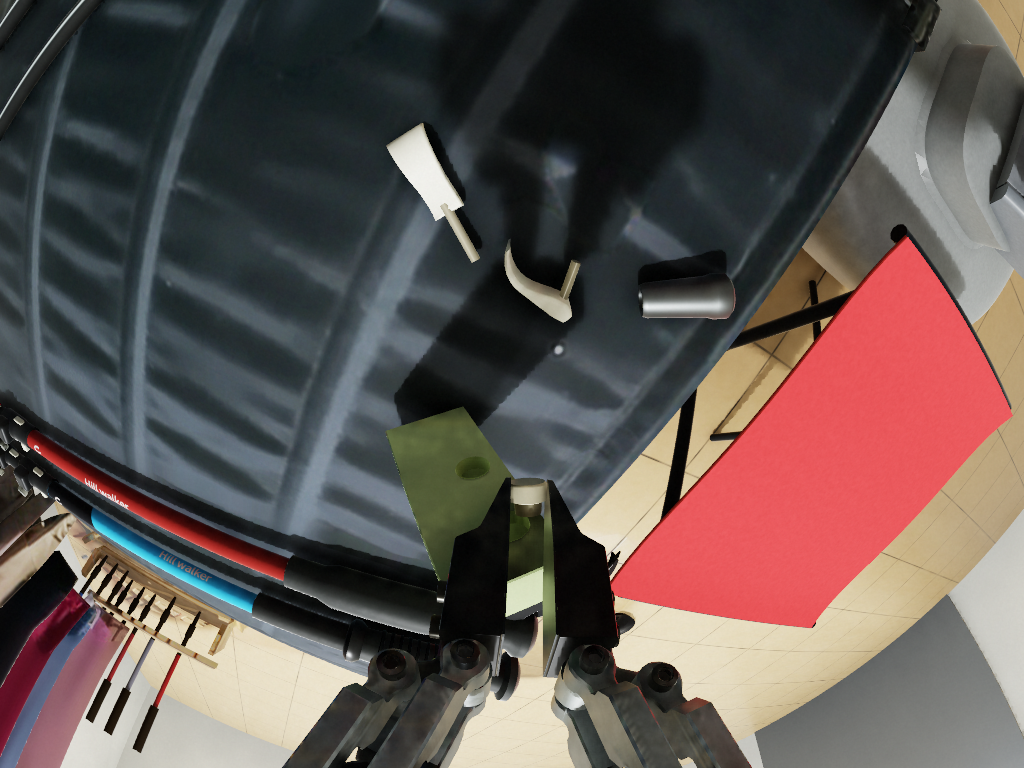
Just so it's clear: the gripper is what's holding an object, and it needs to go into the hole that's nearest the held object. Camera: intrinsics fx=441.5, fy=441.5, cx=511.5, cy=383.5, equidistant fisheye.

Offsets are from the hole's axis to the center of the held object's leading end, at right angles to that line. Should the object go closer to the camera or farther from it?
Farther
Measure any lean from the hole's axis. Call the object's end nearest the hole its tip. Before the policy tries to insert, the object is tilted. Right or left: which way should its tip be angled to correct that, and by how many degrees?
Right, 6 degrees
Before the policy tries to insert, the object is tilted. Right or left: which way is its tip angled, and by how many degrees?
Left, 6 degrees
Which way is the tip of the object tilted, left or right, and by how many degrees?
Left, 6 degrees
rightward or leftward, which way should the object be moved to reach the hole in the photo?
leftward
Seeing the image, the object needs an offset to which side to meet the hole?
The left
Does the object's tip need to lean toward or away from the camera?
It needs to lean away from the camera.
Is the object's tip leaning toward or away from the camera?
It's leaning toward the camera.
